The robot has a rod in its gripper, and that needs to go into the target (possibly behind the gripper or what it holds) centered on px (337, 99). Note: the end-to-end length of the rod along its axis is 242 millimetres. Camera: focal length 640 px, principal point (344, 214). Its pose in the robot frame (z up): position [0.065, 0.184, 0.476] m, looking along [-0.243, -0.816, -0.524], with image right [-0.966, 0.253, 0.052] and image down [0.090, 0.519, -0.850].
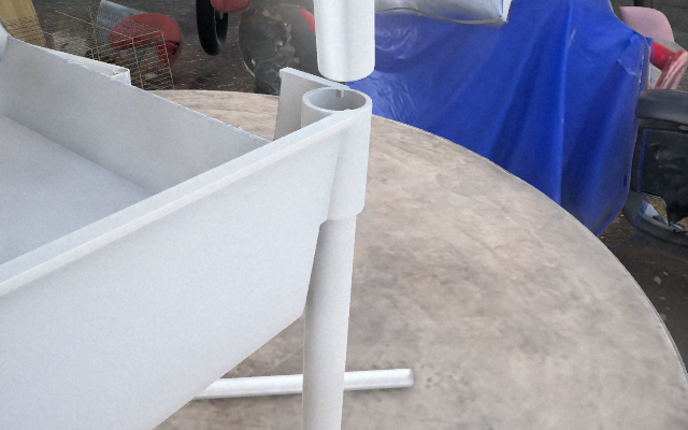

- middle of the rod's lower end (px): (346, 67)
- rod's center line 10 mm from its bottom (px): (344, 30)
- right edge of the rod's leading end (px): (374, 66)
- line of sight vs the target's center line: 69 deg
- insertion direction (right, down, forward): [-0.05, 0.85, 0.52]
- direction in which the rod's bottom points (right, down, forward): [0.03, 0.74, 0.67]
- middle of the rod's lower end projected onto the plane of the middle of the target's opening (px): (344, 99)
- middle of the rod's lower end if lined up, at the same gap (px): (338, 67)
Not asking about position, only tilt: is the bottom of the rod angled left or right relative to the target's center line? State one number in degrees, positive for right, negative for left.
5
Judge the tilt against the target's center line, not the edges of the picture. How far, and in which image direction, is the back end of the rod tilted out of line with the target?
5° to the left
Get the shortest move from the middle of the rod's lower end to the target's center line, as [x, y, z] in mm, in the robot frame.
[1.8, -0.5, 0.0]
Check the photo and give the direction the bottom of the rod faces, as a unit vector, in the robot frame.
[-0.13, -0.16, -0.98]
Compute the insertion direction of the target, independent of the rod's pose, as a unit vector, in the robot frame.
[0.00, 0.00, -1.00]
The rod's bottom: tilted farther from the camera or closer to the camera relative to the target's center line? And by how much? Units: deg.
farther, 11 deg
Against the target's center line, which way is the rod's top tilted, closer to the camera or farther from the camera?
closer
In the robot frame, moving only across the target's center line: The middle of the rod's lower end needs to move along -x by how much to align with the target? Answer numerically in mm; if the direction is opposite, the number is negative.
-2
